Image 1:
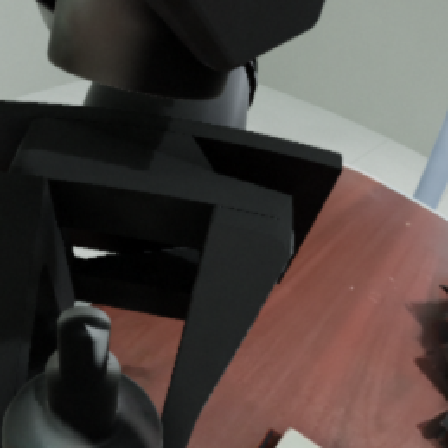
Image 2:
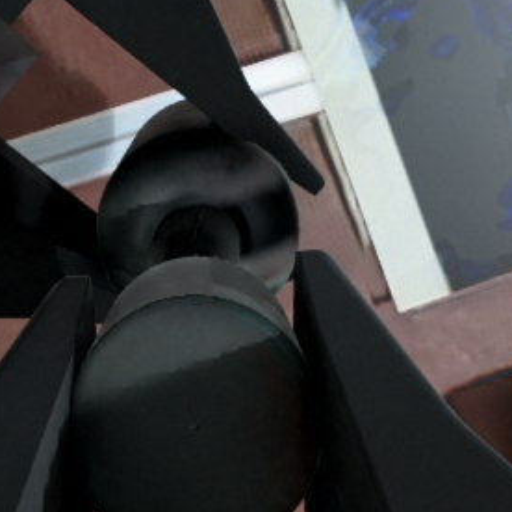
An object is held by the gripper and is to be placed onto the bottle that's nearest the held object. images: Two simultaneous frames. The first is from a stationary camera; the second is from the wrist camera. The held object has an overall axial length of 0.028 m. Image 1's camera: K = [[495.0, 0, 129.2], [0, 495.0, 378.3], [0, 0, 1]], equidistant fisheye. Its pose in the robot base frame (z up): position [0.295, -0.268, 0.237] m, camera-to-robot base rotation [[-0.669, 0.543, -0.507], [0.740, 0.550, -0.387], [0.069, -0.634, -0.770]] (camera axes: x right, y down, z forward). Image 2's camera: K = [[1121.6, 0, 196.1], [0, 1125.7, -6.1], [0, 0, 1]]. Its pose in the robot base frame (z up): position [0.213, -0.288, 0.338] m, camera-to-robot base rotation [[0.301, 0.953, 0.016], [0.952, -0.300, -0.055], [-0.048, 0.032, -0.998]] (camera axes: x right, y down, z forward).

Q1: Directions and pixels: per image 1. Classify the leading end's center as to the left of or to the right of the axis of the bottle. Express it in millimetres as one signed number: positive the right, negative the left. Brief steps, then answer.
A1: Leading end at (135, 72), bottle at (83, 323)
Gap along the axis ≈ 42.0 mm
Pushed straight on, it lands at (116, 326)
Its miss has a component of 32.8 px to the right
Scale that way ≈ 6.01 px/mm
Offset = 32.8 / 6.01 = 5.5 mm
Answer: 5.5
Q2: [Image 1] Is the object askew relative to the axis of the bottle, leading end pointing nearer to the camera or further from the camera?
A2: nearer
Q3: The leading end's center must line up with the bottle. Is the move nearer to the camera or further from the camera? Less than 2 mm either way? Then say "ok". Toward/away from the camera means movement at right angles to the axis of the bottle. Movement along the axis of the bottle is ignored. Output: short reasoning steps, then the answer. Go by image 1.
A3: Image 1: leading end at (135, 72), bottle at (83, 323)
Image 2: leading end at (197, 356), bottle at (189, 283)
Let g be the gap along the axis, d the offset away from image 1's camera, and s the offset to the right in image 1
s ≈ 5.5 mm
In image 1 it looks 29.6 mm out along the axis: 0.72 g + 0.7 d - 0.03 s = 29.6
In image 2 it looks 2.2 mm across the axis (right is positive): -0.95 d + 0.32 s = 2.2
Solving: g = 41.8 mm, d = -0.5 mm
Answer: ok
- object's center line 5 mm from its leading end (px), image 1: (145, 32)
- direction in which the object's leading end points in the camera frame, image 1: [-0.21, 0.65, 0.73]
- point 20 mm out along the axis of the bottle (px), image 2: (180, 329)
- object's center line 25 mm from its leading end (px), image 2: (195, 418)
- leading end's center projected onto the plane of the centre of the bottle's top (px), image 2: (211, 252)
